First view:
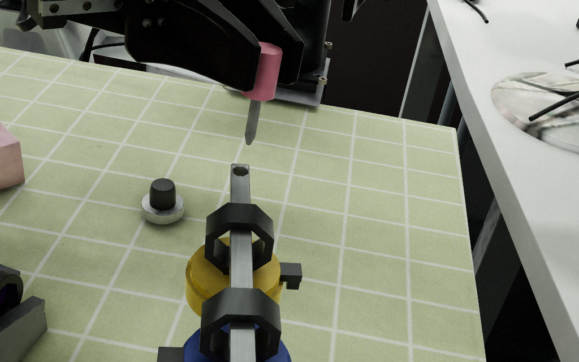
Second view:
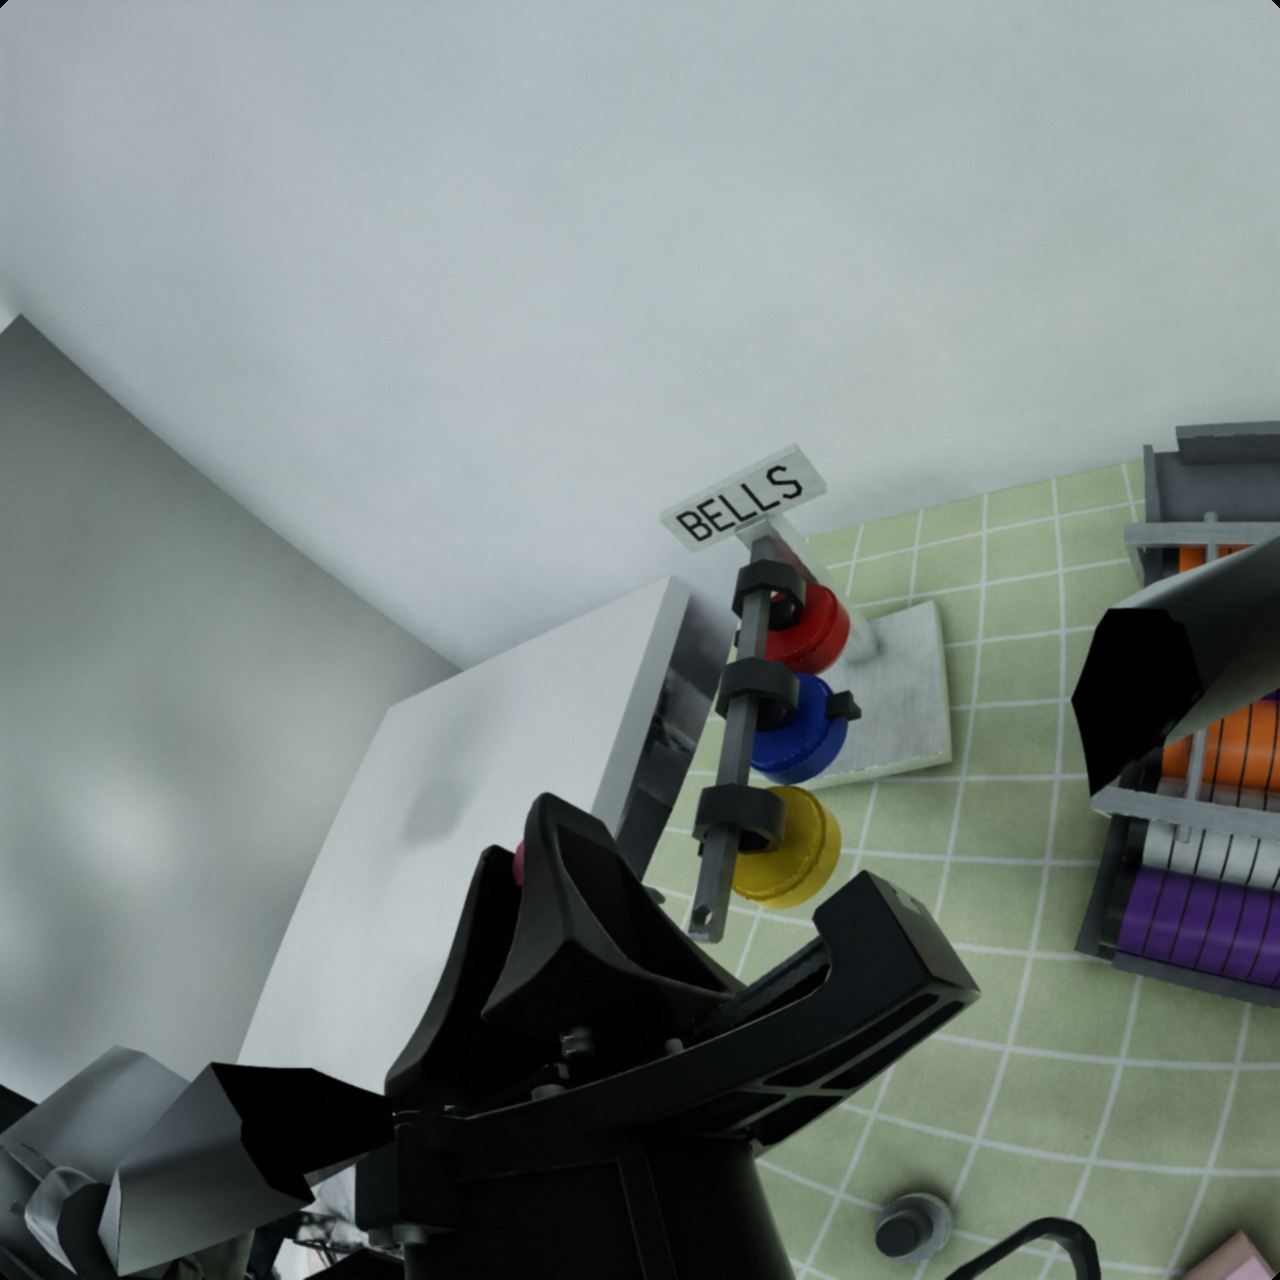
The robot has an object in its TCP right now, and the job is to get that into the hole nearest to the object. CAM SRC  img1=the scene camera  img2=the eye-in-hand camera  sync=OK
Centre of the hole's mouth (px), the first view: [240, 171]
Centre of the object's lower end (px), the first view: [248, 144]
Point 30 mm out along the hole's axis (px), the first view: [245, 118]
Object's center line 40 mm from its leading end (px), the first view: [262, 65]
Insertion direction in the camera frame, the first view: [-0.13, 0.81, 0.58]
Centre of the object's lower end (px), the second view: [663, 900]
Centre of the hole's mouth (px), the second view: [701, 915]
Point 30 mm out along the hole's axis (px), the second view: [637, 886]
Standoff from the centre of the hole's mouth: 15.8 mm
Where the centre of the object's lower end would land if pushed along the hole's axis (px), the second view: [695, 914]
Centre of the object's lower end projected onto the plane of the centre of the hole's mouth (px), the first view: [245, 171]
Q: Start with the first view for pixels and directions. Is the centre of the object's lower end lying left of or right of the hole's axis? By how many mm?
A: Right, 2.5 mm
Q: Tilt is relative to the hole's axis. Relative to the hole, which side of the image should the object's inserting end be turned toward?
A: Right
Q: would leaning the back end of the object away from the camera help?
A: no
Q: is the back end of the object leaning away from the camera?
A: yes
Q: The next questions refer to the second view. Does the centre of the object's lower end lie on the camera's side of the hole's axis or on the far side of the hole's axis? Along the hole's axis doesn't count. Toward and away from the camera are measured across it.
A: Far side
